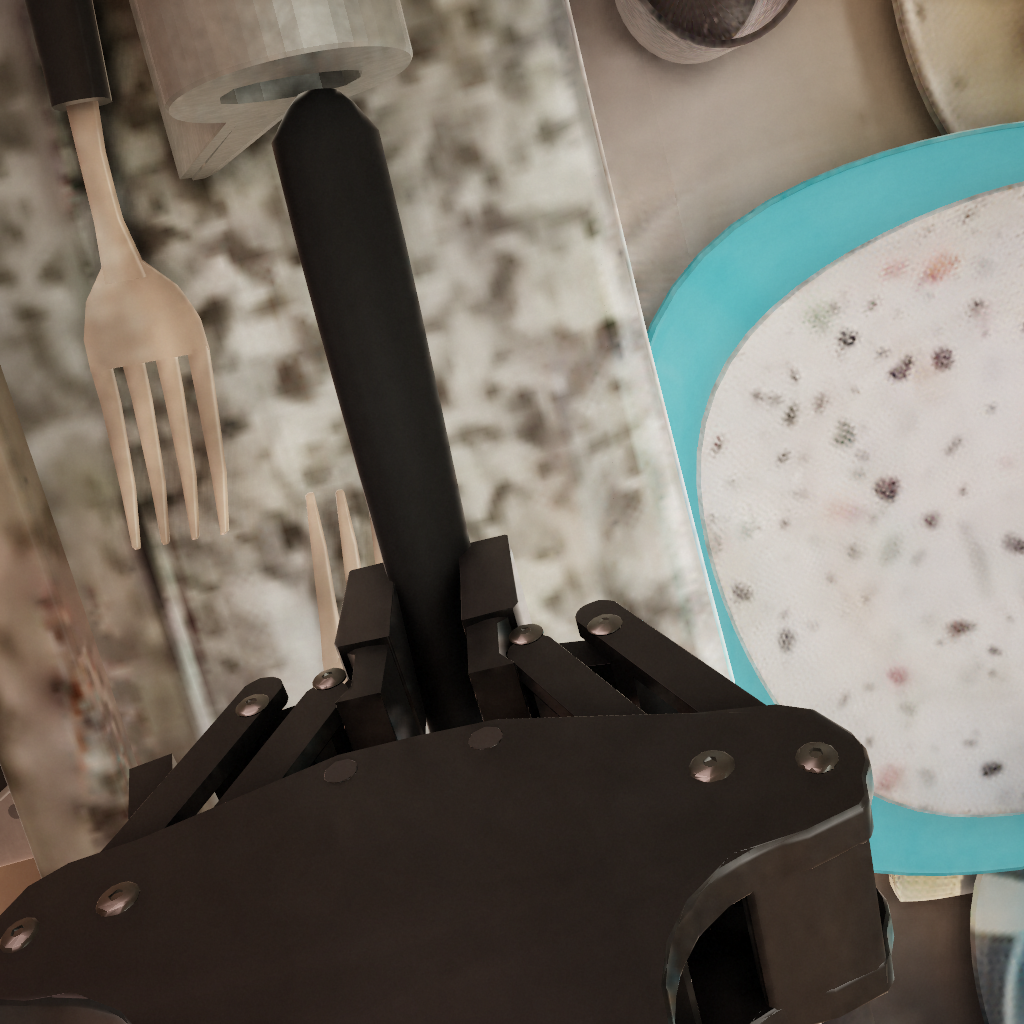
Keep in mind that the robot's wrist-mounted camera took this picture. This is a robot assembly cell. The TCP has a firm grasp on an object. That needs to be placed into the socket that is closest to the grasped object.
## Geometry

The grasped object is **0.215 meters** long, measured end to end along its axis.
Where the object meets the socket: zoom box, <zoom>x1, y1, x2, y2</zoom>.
<zoom>60, 0, 560, 500</zoom>
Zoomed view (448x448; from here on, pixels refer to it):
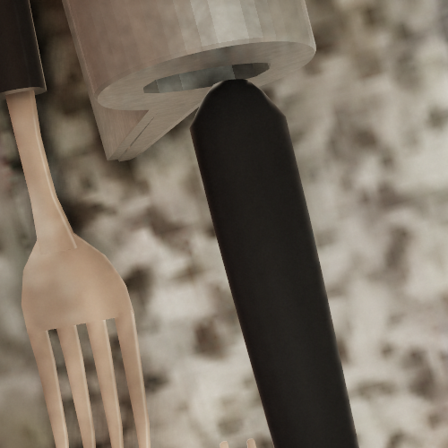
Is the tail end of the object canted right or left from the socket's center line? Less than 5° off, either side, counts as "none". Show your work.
Leading end at (230, 90)
50 mm back along its center line: (300, 378)
If it were straight, that would be at (306, 380)
The difference has a component of 5.4 px left
At about 5.93 px/mm, that's 5.4 / 5.93 = 0.9 mm
Its tail end leans asin(0.9 / 50) = 1° that way, so its leading end points right
So: none
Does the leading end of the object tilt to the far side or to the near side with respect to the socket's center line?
far side
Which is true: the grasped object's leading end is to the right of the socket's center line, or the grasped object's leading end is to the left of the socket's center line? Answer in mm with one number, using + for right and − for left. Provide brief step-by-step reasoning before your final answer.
Leading end at (230, 90), socket at (207, 78)
Gap along the axis ≈ 1.8 mm
Pushed straight in, it lands at (227, 79)
Its miss has a component of 18.4 px right
Scale that way ≈ 6.1 px/mm
Offset = 18.4 / 6.1 = 3.0 mm
So: 3.0
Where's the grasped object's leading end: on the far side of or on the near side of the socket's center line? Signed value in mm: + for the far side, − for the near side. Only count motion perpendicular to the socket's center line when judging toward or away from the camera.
4.3
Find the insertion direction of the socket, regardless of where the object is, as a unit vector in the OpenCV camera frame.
[-0.24, -0.96, -0.16]
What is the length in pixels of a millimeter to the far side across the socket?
1.4
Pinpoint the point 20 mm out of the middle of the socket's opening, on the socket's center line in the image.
(240, 200)
